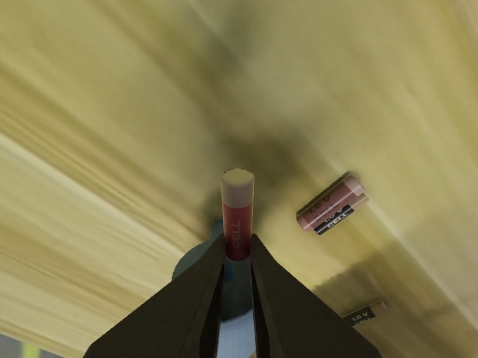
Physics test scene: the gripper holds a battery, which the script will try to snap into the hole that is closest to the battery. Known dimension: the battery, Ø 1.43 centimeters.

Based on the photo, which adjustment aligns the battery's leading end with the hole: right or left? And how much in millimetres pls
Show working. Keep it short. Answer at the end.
Leading end at (238, 252), hole at (220, 271)
Gap along the axis ≈ 13.4 mm
Pushed straight in, it lands at (238, 268)
Its miss has a component of 18.0 px right
Scale that way ≈ 1.71 px/mm
Offset = 18.0 / 1.71 = 10.5 mm
Answer: 10.5 mm left
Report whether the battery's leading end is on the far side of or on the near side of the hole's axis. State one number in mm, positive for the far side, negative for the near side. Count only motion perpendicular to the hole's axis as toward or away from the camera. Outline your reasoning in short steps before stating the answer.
Leading end at (238, 252), hole at (220, 271)
Gap along the axis ≈ 13.4 mm
Pushed straight in, it lands at (238, 268)
Its miss has a component of 2.1 px to the far side
Scale that way ≈ 1.44 px/mm
Offset = 2.1 / 1.44 = 1.5 mm
Answer: +1.5
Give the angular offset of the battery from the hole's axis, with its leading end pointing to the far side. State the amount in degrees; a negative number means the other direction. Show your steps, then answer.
Leading end at (238, 252)
50 mm back along its center line: (237, 177)
If it were straight, that would be at (237, 171)
The difference has a component of 5.2 px to the near side
At about 0.99 px/mm, that's 5.2 / 0.99 = 5.3 mm
Its back end leans asin(5.3 / 50) = 6° that way, so its leading end points to the far side
Answer: +6
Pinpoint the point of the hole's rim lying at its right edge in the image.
(234, 270)
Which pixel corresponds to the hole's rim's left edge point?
(205, 272)
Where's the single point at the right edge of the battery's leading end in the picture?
(250, 251)
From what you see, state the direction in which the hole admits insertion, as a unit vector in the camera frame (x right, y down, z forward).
[0.00, 0.89, 0.45]
